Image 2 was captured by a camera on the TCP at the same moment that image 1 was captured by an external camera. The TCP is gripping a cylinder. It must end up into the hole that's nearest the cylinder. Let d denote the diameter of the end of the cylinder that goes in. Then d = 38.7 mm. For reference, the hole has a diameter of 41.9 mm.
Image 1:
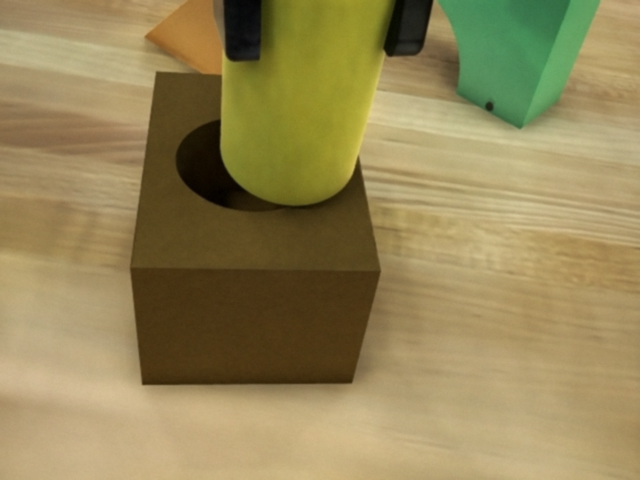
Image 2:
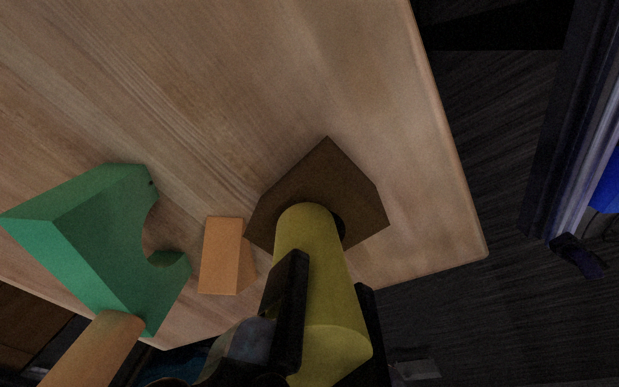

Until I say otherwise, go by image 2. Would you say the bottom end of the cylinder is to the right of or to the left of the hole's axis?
Left

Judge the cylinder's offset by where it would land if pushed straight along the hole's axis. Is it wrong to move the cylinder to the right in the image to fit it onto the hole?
No

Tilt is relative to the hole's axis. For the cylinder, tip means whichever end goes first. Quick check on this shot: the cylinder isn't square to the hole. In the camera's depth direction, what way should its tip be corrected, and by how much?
Toward the camera, 9°

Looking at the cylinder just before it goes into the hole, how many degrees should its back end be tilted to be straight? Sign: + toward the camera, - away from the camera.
-9°

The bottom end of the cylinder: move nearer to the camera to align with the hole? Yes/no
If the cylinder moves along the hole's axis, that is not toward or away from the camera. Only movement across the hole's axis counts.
No

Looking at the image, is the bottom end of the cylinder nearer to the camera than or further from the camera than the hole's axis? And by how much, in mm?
8.0 mm nearer

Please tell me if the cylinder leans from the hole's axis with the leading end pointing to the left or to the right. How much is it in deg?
7 degrees left
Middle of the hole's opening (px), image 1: (250, 160)
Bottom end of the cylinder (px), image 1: (289, 150)
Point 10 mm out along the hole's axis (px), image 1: (251, 132)
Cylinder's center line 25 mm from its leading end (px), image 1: (300, 85)
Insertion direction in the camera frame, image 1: [-0.11, 0.70, 0.70]
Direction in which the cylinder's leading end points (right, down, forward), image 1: [-0.14, 0.55, 0.82]
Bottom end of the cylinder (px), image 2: (305, 227)
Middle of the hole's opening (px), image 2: (315, 231)
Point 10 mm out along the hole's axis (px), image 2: (315, 242)
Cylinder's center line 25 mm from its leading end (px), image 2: (307, 254)
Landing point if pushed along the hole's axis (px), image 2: (306, 222)
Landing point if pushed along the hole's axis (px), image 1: (287, 165)

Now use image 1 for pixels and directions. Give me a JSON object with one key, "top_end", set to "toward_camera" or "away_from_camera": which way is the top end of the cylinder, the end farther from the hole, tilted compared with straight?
{"top_end": "toward_camera"}
